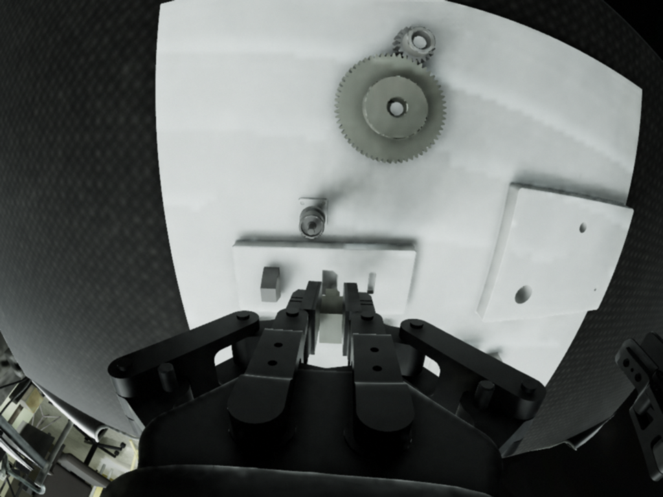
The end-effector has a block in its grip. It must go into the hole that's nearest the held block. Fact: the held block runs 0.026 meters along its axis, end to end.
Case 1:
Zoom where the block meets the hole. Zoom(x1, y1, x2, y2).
zoom(290, 250, 390, 350)
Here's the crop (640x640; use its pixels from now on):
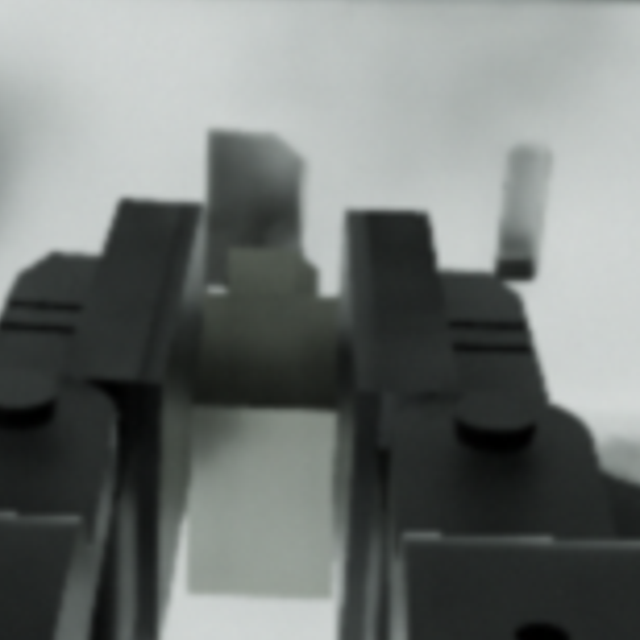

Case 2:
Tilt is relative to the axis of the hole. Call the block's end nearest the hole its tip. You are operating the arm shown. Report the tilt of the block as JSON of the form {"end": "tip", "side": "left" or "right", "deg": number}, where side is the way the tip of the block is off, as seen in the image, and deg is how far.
{"end": "tip", "side": "right", "deg": 3}

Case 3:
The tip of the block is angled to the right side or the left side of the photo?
It is angled to the right side.

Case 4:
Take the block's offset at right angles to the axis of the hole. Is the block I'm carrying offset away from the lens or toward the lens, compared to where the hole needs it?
It's offset away from the lens.
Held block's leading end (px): (273, 322)
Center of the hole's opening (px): (256, 212)
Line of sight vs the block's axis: 36°
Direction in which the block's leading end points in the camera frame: [0.04, -0.44, 0.90]
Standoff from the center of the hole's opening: 18 mm
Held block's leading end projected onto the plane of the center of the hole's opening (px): (269, 221)
